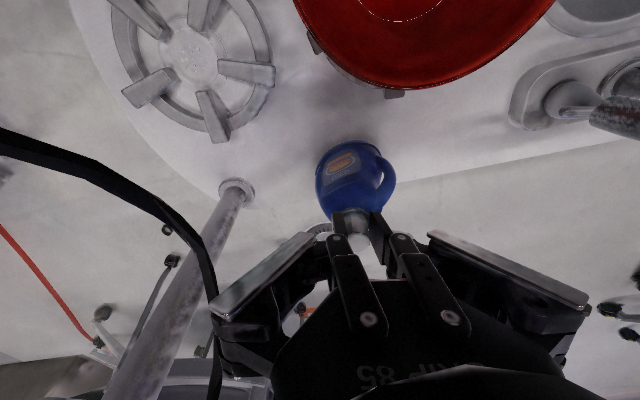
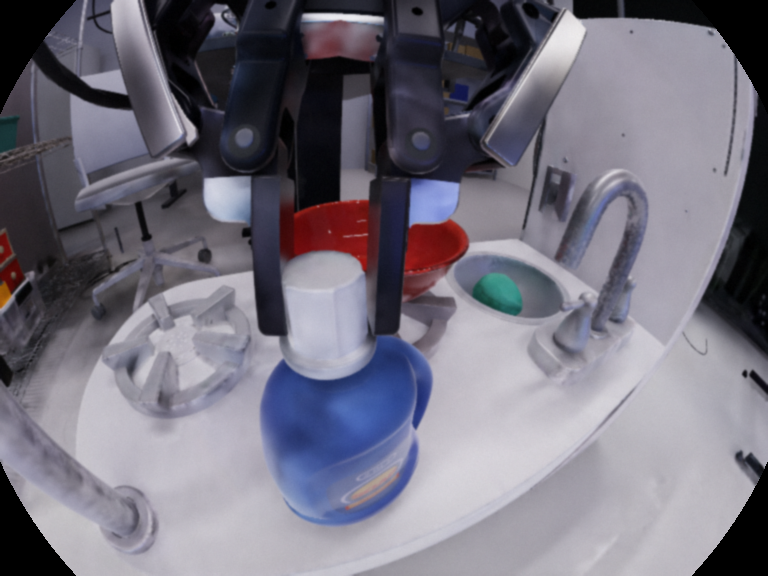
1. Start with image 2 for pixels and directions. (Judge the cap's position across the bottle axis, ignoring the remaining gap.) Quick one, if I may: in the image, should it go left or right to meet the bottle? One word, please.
right

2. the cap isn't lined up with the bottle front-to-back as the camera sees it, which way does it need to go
forward, toward the camera
